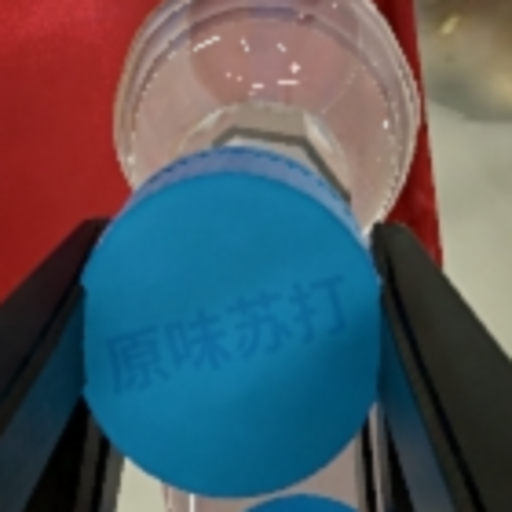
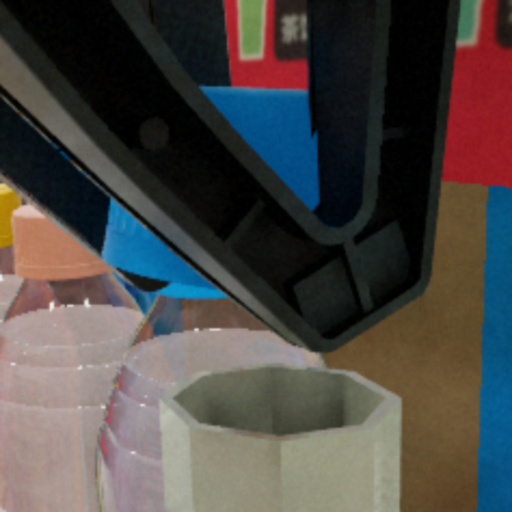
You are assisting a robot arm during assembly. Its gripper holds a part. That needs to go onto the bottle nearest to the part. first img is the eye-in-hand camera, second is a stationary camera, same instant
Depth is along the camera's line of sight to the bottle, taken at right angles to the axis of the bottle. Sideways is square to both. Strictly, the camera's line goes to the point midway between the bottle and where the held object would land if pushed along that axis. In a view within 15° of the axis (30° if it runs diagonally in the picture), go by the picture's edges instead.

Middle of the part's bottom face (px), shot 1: (235, 284)
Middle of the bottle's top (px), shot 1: (256, 219)
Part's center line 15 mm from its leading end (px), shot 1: (230, 321)
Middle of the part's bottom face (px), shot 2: (243, 267)
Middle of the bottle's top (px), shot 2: (274, 397)
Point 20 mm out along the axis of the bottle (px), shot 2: (270, 227)
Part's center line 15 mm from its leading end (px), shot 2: (262, 133)
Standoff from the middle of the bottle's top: 15.5 mm
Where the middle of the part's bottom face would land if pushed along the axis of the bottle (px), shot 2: (247, 396)
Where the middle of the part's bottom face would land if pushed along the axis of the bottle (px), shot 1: (241, 235)

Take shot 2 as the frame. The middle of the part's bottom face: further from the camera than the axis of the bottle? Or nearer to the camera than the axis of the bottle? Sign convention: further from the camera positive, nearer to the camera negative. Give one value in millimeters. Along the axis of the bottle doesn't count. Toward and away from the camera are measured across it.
+0.4

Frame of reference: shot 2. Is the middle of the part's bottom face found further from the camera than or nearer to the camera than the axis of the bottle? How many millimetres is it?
Further, 0.4 mm

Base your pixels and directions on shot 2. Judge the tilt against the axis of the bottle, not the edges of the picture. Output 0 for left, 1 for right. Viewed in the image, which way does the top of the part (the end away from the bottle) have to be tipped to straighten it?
0

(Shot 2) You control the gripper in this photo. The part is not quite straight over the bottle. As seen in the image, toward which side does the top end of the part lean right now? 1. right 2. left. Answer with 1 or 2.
1

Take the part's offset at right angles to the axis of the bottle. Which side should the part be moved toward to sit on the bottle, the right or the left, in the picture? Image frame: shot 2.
right

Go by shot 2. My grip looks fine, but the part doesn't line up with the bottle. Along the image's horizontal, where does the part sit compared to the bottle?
To the left of it.

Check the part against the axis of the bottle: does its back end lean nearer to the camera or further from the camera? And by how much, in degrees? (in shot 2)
Further, 4.3°

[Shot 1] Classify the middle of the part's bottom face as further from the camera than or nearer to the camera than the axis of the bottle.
Further

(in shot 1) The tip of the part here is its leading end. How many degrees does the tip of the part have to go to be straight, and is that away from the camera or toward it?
9.8°, toward the camera

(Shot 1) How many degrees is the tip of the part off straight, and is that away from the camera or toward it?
9.8°, away from the camera
